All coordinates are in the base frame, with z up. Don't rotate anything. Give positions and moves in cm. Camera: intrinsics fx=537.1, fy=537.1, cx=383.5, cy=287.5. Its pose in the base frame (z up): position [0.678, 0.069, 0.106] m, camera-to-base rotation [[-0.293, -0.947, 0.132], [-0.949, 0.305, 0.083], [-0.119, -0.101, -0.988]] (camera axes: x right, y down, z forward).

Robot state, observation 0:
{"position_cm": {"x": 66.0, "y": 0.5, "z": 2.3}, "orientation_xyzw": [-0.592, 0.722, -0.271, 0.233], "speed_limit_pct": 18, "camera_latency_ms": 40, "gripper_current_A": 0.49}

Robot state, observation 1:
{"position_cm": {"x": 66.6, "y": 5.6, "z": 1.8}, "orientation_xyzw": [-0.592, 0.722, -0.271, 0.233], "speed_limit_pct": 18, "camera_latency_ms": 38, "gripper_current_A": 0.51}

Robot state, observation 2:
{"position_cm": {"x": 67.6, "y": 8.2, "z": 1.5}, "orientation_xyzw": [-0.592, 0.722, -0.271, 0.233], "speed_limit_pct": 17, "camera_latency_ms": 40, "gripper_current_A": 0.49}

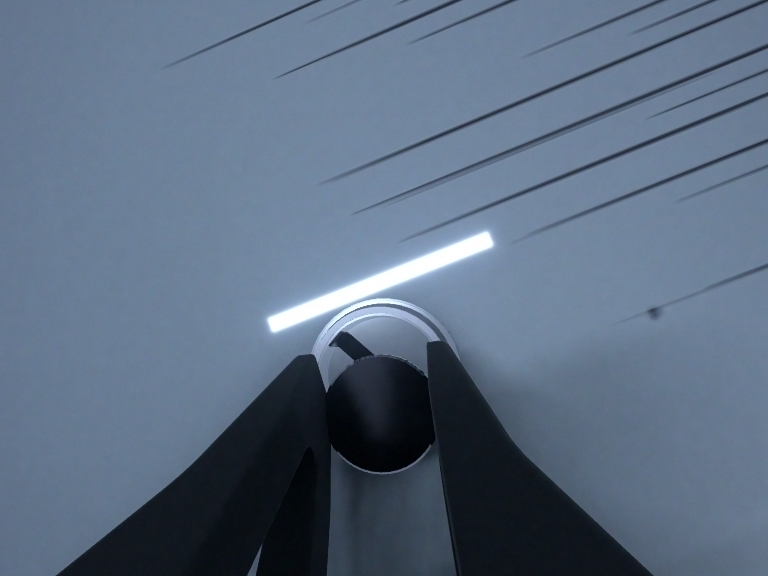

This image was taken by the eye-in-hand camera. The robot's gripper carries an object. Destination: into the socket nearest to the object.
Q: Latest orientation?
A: [-0.592, 0.722, -0.271, 0.233]
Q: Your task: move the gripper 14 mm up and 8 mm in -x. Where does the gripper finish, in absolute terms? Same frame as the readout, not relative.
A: {"x": 66.8, "y": 8.2, "z": 2.9}
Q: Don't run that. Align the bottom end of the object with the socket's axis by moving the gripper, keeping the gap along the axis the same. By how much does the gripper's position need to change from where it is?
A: {"x": 0.6, "y": -0.1, "z": 0.0}
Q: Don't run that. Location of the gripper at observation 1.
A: {"x": 66.6, "y": 5.6, "z": 1.8}
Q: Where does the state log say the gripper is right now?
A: {"x": 67.6, "y": 8.2, "z": 1.5}
